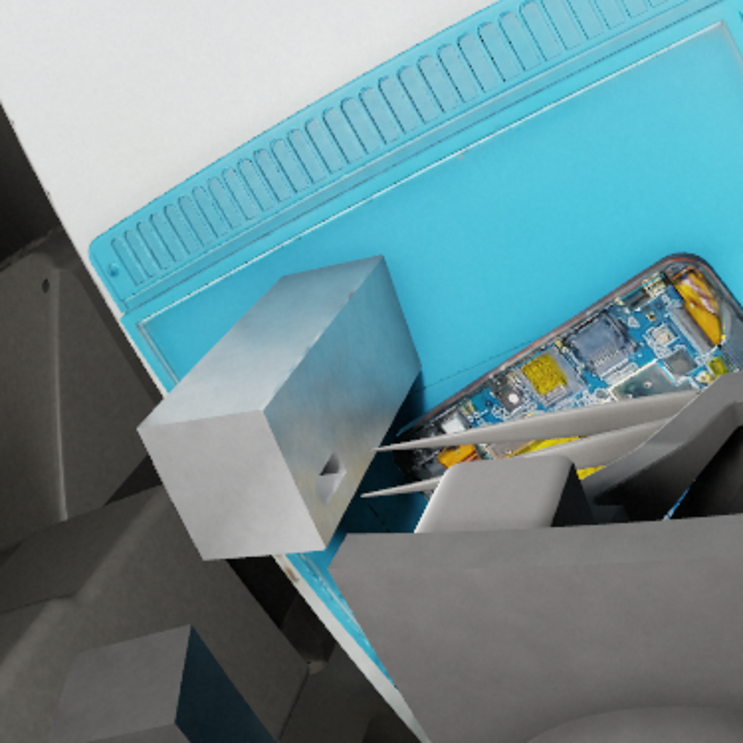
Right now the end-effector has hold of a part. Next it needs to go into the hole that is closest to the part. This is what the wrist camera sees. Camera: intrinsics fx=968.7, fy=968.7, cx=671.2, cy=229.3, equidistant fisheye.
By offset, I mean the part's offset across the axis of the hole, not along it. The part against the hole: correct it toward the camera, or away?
away
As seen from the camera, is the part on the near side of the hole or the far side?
near
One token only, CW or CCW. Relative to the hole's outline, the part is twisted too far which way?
CCW
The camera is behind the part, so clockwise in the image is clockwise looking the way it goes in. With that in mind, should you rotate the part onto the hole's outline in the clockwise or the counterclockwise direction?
Rotate it in the clockwise direction.
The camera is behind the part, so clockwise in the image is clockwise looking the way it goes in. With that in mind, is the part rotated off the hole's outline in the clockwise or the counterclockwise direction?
It's rotated off in the counterclockwise direction.
